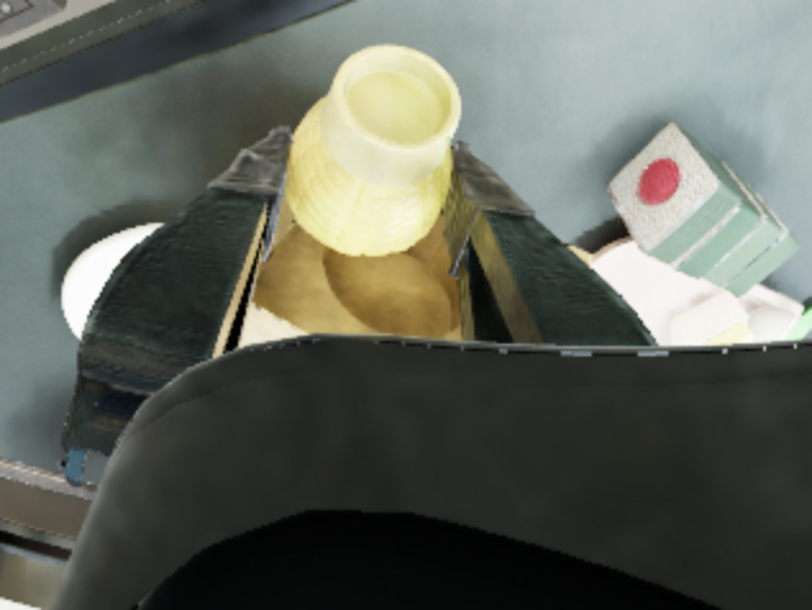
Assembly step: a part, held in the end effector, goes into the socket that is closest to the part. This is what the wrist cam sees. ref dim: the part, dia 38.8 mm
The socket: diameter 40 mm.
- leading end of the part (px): (361, 185)
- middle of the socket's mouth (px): (404, 265)
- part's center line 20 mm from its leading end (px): (378, 143)
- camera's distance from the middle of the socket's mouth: 18.2 cm
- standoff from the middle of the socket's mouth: 11.0 mm
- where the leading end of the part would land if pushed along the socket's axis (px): (351, 210)
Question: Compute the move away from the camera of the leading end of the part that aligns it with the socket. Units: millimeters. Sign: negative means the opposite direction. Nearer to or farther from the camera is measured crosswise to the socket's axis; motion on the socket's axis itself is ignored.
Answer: -8.3
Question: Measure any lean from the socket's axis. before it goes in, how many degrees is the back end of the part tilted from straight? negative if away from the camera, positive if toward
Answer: +9°
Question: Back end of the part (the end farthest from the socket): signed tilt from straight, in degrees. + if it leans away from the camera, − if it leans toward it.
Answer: -9°
